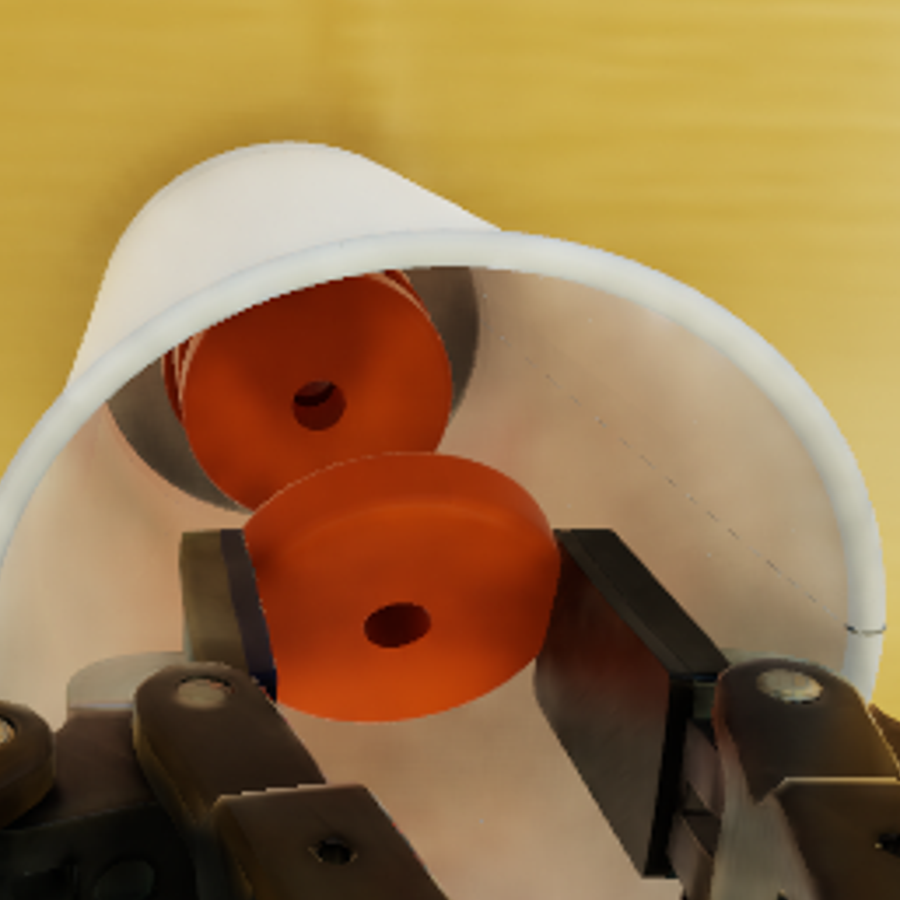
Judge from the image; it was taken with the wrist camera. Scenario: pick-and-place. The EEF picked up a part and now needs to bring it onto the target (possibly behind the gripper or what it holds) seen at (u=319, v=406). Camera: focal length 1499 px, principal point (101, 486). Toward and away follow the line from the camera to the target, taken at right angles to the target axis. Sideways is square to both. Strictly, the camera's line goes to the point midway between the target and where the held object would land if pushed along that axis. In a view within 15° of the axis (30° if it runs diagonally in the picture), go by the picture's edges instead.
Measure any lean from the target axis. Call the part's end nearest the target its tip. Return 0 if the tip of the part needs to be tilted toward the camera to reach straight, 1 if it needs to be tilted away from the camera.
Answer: 1

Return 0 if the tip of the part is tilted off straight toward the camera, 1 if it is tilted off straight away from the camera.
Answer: 0

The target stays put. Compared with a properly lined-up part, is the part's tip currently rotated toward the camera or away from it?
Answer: The tip is rotated 19° toward the camera.

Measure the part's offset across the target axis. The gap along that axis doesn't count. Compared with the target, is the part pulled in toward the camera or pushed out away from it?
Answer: Pushed out

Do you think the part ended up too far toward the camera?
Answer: No

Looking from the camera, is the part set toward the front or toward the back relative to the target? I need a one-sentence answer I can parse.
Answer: It is set toward the back.
